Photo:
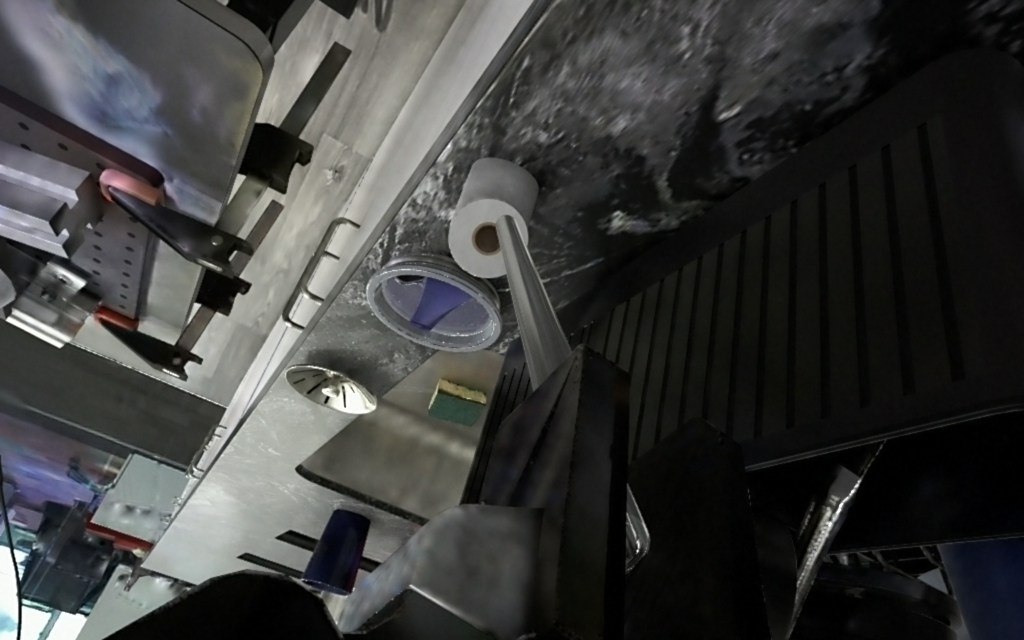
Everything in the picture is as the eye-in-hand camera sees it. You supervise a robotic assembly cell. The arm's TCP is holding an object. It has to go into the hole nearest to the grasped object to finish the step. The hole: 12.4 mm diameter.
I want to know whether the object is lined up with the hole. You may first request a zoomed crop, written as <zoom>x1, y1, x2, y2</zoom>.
<zoom>450, 170, 550, 270</zoom>
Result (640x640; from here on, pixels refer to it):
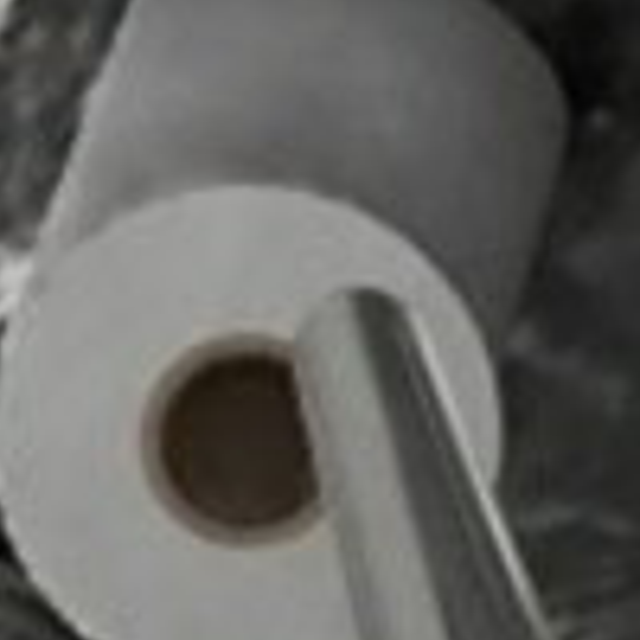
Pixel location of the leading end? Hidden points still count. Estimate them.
[360, 355]
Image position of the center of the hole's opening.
[247, 441]
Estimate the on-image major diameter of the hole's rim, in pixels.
178
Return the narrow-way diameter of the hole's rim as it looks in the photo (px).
175
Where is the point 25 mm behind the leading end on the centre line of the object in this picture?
[383, 424]
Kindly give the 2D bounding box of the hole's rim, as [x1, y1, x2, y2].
[159, 353, 336, 529]
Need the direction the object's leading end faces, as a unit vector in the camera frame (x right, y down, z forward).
[-0.06, -0.31, 0.95]
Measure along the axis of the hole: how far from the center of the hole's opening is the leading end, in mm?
Can't tell exactly when looking along the axis: about 1 to 31 mm. A look from the side would settle it.
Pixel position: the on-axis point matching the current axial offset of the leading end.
[252, 462]
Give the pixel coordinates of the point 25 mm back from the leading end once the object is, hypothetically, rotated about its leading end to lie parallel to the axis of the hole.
[384, 411]
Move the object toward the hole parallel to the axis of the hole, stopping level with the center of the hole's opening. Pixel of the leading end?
[353, 337]
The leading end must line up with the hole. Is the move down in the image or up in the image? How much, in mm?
7.2 mm down
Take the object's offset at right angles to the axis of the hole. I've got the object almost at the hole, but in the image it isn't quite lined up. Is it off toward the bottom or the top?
top
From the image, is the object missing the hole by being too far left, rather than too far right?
No
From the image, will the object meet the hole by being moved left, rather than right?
Yes
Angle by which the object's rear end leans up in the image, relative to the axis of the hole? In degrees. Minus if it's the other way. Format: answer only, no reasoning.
-2
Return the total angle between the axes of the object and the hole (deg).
2
